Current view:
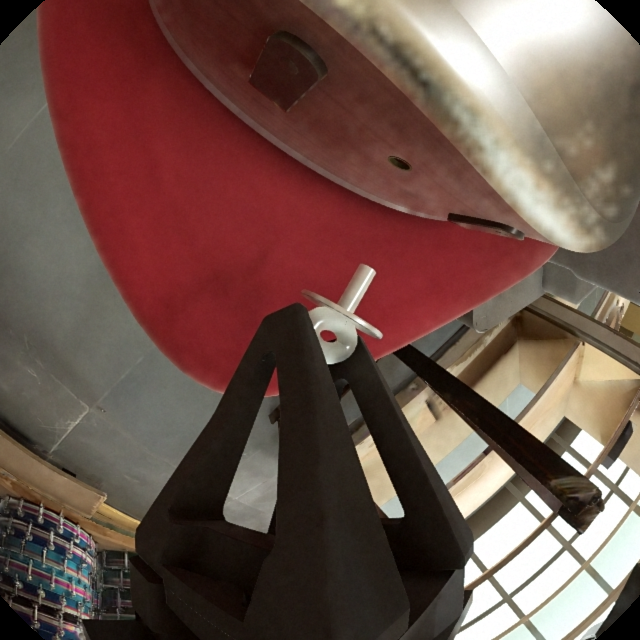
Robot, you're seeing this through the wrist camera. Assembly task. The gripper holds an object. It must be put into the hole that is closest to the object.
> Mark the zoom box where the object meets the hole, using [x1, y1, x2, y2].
[250, 70, 570, 390]
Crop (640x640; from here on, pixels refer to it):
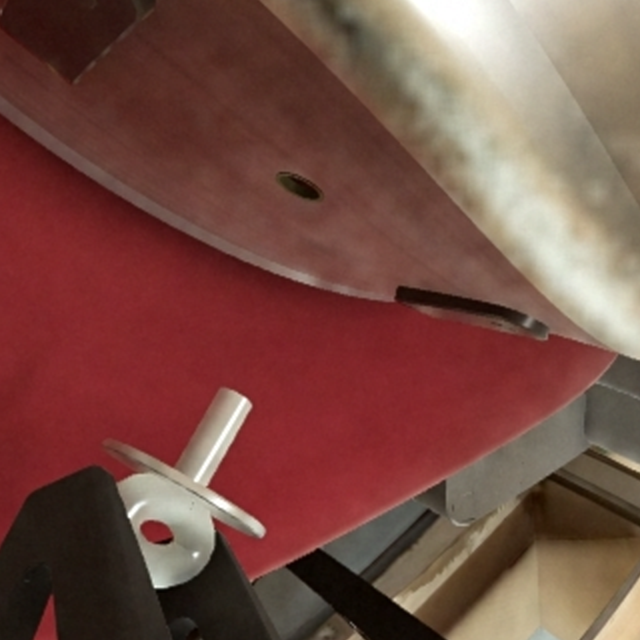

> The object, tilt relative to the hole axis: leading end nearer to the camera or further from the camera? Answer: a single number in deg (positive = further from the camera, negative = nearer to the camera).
14

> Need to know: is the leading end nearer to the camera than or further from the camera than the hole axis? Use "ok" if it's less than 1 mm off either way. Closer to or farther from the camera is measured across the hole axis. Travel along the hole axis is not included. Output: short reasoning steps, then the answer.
Leading end at (235, 397), hole at (299, 188)
Gap along the axis ≈ 33.0 mm
Pushed straight in, it lands at (327, 209)
Its miss has a component of 6.6 px further from the camera
Scale that way ≈ 2.25 px/mm
Offset = 6.6 / 2.25 = 2.9 mm
Final answer: further

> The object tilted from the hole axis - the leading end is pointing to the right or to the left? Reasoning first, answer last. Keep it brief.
Leading end at (235, 397)
20 mm back along its center line: (169, 513)
If it were straight, that would be at (176, 513)
The difference has a component of 7.4 px to the left
At about 6.62 px/mm, that's 7.4 / 6.62 = 1.1 mm
Its tail end leans asin(1.1 / 20) = 3° that way, so its leading end points to the right
Final answer: right

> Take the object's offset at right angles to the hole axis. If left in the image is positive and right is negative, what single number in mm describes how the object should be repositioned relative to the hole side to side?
+5.2 mm

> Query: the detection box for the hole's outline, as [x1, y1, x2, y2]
[280, 177, 318, 199]

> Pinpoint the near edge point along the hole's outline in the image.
(302, 181)

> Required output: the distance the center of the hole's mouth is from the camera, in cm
9.1 cm

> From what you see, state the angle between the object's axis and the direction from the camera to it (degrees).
76°

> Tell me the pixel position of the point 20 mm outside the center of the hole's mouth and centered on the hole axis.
(243, 302)
